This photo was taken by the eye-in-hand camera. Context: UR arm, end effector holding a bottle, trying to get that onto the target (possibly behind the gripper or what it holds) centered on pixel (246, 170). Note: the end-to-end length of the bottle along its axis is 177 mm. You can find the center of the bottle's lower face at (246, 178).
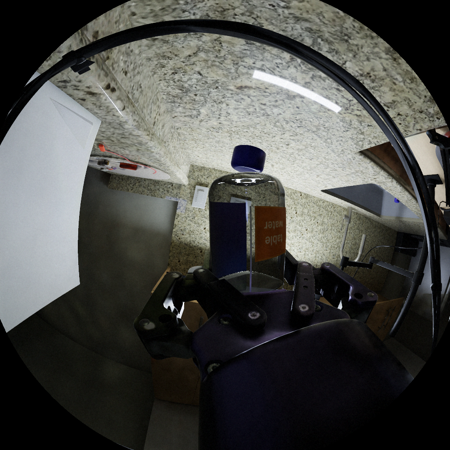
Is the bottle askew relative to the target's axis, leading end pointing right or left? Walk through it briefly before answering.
Leading end at (246, 178)
50 mm back along its center line: (247, 233)
If it were straight, that would be at (235, 232)
The difference has a component of 12.6 px right
At about 1.1 px/mm, that's 12.6 / 1.1 = 11.5 mm
Its back end leans asin(11.5 / 50) = 13° that way, so its leading end points left
Answer: left

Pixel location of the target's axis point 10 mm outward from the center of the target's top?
(244, 181)

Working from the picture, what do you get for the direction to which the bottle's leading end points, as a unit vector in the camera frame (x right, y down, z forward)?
[-0.02, -1.00, -0.06]

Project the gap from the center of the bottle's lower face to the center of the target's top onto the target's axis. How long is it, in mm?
7.1 mm

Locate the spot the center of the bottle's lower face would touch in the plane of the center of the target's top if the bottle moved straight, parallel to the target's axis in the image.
(247, 171)
